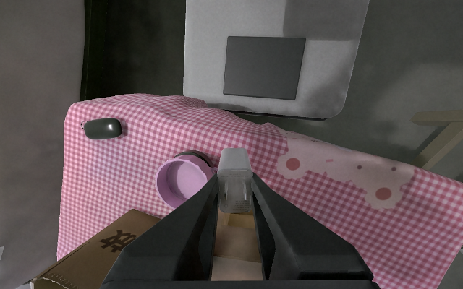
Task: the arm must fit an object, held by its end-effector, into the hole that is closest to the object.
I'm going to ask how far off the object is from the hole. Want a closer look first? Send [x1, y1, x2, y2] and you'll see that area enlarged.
[170, 140, 280, 250]
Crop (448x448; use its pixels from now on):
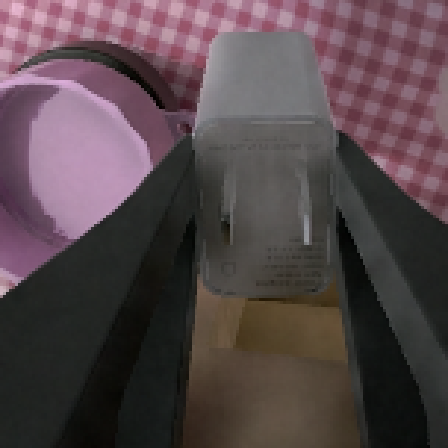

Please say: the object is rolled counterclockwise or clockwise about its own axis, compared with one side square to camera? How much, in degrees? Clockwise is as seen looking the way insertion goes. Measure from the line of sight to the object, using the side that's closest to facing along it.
0 degrees

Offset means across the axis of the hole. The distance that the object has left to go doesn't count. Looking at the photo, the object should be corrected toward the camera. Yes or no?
Yes

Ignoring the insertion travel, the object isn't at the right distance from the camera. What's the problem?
It's too far from the camera.

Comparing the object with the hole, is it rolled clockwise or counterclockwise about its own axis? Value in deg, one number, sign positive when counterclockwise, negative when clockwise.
8

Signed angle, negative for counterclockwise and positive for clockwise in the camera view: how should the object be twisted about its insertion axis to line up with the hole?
8°

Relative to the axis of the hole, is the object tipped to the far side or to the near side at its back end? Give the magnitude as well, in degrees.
Near side, 9 degrees

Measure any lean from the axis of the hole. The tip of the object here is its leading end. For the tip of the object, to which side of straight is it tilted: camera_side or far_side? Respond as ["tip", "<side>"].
["tip", "far_side"]

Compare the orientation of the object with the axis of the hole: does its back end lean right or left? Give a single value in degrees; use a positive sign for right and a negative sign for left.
-1

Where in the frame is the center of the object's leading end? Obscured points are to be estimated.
[265, 223]

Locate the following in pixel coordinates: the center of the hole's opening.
[290, 278]

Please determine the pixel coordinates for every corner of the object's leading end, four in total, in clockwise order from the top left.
[221, 170], [306, 169], [325, 296], [209, 297]

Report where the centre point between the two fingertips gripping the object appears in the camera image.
[264, 155]

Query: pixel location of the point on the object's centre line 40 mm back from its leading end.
[262, 66]

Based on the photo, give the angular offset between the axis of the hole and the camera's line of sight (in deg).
56 degrees

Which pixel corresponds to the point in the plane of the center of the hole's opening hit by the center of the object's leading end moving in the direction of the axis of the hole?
[265, 270]

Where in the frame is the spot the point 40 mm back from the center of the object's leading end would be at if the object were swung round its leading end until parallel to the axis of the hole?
[265, 57]
